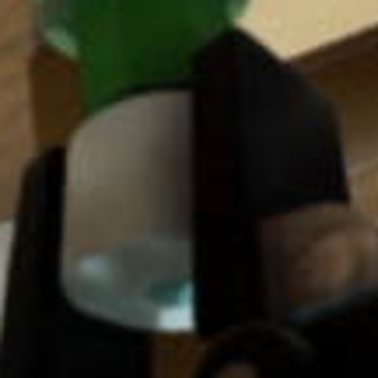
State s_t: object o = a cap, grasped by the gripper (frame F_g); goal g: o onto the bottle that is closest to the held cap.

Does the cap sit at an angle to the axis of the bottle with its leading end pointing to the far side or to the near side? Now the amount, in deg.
far side, 12 deg

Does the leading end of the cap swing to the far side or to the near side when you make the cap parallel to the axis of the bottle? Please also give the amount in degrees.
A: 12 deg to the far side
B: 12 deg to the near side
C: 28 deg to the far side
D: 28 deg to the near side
B

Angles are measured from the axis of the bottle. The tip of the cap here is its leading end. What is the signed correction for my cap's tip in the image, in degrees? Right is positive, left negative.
-7°

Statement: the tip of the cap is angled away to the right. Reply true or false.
true

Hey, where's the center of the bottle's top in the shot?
x=169, y=117

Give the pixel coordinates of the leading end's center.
x=175, y=155

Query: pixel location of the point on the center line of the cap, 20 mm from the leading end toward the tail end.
x=181, y=288

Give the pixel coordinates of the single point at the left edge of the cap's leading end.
x=70, y=165

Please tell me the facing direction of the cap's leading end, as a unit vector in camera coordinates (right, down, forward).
[-0.04, -0.78, 0.62]

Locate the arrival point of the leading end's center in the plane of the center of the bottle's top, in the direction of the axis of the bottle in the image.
x=168, y=116

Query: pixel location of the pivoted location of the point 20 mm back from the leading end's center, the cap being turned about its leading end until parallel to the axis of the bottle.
x=204, y=294
